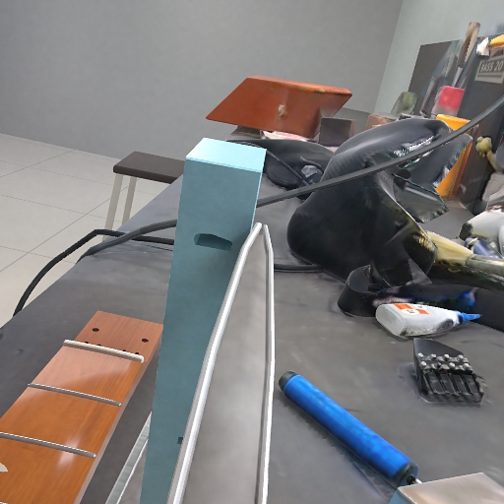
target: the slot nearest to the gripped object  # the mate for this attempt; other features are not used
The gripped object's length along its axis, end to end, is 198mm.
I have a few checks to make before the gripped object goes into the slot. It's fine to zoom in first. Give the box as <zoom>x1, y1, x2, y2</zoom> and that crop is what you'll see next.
<zoom>150, 110, 370, 330</zoom>
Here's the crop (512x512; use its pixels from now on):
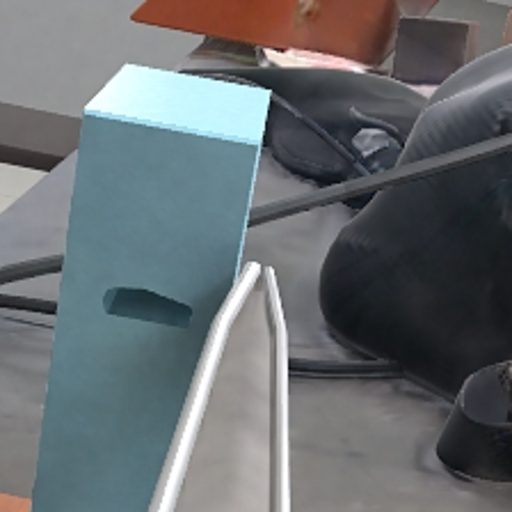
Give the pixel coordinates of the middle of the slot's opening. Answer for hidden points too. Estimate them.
(148, 305)
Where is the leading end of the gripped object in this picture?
(259, 269)
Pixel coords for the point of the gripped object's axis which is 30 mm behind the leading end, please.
(230, 452)
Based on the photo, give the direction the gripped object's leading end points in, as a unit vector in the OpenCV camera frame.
[0.08, -0.47, 0.88]
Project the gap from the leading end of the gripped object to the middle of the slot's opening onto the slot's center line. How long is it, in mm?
0.9 mm
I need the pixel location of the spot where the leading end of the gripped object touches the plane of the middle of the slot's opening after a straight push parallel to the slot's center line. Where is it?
(259, 267)
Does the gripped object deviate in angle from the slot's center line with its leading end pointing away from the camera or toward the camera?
Toward
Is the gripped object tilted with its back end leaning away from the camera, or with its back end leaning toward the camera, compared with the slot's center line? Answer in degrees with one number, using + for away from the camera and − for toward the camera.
9
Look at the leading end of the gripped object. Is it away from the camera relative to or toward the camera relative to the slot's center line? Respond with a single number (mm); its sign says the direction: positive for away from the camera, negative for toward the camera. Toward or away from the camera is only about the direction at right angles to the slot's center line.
-6.4
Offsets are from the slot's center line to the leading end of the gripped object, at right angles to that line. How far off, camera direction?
6.4 mm too close to the camera.
